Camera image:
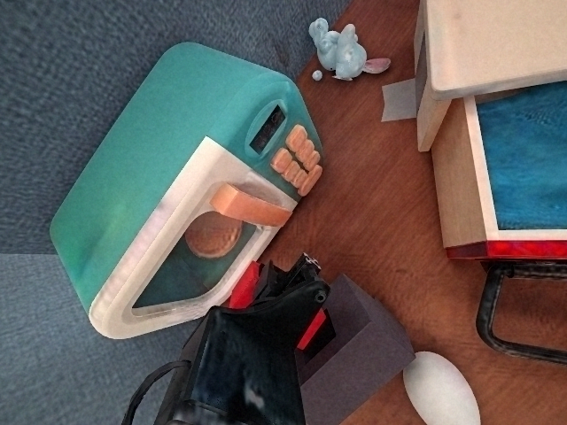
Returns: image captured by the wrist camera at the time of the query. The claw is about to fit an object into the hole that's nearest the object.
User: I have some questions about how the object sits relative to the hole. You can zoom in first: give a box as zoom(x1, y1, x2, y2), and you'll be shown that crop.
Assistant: zoom(230, 230, 390, 390)
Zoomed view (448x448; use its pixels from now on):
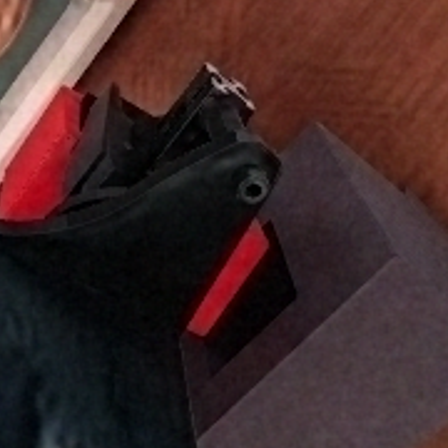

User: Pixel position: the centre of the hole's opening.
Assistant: (242, 293)

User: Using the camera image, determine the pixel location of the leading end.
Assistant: (223, 256)

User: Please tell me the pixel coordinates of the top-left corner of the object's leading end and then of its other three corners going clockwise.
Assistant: (240, 184), (271, 245), (205, 338), (183, 265)

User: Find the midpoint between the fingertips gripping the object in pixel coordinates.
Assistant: (88, 150)

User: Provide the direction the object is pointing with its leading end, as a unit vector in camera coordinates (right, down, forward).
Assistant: [0.82, 0.53, 0.21]

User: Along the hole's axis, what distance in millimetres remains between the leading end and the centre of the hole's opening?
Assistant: 5.7 mm

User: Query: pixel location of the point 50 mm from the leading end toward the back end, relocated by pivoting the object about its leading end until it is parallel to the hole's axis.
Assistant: (79, 145)

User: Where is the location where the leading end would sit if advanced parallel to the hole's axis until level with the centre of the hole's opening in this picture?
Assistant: (239, 268)

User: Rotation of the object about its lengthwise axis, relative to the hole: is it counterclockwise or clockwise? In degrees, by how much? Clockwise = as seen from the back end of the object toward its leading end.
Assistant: counterclockwise, 6°

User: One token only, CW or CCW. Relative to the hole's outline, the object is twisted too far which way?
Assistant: CCW

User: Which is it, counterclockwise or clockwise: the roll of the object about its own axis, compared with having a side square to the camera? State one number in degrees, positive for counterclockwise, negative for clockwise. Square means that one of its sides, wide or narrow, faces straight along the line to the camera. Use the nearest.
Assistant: -25

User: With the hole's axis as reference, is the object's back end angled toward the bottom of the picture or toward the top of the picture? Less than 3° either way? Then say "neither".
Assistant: down

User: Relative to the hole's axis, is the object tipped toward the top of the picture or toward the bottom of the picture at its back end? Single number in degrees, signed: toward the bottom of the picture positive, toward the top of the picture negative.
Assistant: 8

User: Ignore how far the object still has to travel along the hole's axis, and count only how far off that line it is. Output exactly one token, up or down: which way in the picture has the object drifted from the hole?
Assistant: up

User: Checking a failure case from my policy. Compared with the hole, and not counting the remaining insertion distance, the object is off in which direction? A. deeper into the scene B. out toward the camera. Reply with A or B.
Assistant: A

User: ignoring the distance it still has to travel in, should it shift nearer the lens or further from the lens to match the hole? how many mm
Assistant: nearer the lens, 7.0 mm
